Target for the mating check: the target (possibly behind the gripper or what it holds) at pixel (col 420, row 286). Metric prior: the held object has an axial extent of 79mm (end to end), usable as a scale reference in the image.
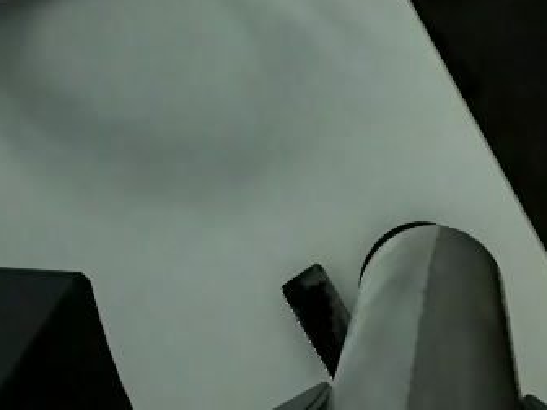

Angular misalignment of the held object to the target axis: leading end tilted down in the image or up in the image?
up
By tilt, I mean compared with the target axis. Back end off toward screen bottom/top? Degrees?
Toward screen bottom, 18°
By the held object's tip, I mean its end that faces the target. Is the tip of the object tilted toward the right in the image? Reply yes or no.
yes
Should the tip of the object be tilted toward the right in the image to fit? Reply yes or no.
no
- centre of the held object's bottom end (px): (432, 298)
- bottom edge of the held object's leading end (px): (432, 372)
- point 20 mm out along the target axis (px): (434, 291)
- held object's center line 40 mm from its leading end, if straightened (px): (473, 316)
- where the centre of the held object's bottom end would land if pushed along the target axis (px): (402, 286)
